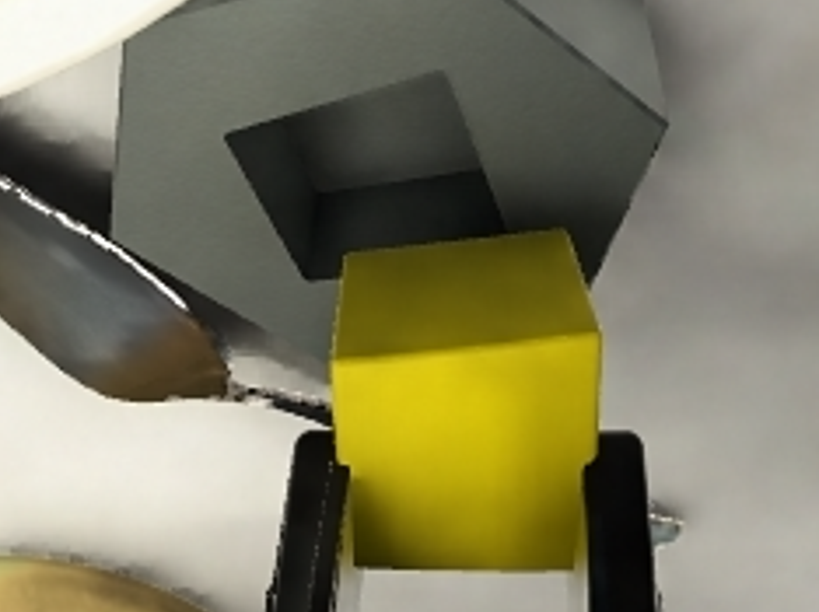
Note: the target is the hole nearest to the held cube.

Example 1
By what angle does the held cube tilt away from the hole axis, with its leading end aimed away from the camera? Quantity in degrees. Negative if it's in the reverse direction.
+25
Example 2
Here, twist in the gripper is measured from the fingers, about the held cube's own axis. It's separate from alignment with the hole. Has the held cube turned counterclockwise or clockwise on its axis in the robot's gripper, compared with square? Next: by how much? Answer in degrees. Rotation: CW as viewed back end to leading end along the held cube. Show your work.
Across its leading end, its midline runs from [349, 347] to [565, 338]
Square in the fingers, that would run from [349, 345] to [565, 340]
So it's rolled about 1° counterclockwise
So: counterclockwise, 1 deg
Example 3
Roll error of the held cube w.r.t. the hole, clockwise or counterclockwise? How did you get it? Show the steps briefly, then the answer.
Across its leading end, its midline runs from [349, 347] to [565, 338]
Matched to the hole, that would run from [354, 372] to [562, 313]
So it's rolled about 16° clockwise
So: clockwise
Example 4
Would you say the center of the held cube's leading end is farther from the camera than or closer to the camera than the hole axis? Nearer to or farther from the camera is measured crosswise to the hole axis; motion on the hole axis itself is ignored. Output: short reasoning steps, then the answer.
Leading end at [457, 343], hole at [371, 191]
Gap along the axis ≈ 10.5 mm
Pushed straight in, it lands at [458, 282]
Its miss has a component of 86.9 px farther from the camera
Scale that way ≈ 5.27 px/mm
Offset = 86.9 / 5.27 = 16.5 mm
So: farther
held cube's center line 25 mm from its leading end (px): [466, 449]
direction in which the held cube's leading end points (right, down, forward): [0.04, -0.20, 0.98]
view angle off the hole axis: 45 deg
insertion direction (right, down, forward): [0.07, -0.59, 0.81]
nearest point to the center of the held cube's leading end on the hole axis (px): [366, 254]
